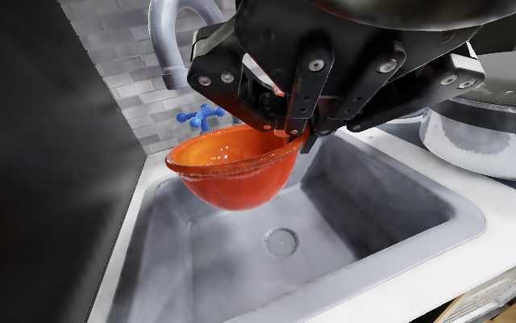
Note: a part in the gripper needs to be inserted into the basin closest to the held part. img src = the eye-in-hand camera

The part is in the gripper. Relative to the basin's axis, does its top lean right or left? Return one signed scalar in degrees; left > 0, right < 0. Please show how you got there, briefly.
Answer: Bottom at (246, 193)
50 mm back along its center line: (235, 141)
If it were straight, that would be at (233, 146)
The difference has a component of 2.5 px right
At about 1.25 px/mm, that's 2.5 / 1.25 = 2.0 mm
Its top leans asin(2.0 / 50) = 2° that way, so its bottom points left
Final answer: -2
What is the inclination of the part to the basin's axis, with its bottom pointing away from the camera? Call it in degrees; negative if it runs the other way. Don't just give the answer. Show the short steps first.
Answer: If it were straight, the part would be seen about 48° from end-on
It's seen about 59° from end-on
Its top leans 59 - 48 = 11° away from the camera, so its bottom points toward the camera
Final answer: -11
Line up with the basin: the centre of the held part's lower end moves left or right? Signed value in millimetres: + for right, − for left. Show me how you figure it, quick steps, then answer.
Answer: Bottom at (246, 193), basin at (271, 194)
Gap along the axis ≈ 6.4 mm
Pushed straight in, it lands at (247, 198)
Its miss has a component of 24.0 px left
Scale that way ≈ 1.07 px/mm
Offset = 24.0 / 1.07 = 22.4 mm
Final answer: 22.4
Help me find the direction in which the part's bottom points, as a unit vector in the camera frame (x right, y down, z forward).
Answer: [0.15, 0.91, 0.38]
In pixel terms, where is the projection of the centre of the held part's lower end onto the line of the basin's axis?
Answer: (270, 189)
